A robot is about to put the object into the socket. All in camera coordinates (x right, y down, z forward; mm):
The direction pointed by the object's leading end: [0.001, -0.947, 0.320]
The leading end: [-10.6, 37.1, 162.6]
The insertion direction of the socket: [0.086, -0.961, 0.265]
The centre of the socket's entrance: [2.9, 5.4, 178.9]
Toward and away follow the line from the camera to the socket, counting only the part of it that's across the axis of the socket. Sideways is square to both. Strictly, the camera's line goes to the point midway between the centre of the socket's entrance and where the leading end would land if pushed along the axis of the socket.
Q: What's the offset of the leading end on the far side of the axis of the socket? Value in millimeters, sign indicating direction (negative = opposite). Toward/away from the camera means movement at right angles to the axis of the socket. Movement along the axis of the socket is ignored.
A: -7.0

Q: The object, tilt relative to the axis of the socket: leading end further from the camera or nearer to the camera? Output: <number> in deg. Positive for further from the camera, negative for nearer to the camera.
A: 3

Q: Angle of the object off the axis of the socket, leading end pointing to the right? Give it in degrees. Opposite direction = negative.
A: -5

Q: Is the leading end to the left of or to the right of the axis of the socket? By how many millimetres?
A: left, 10.7 mm
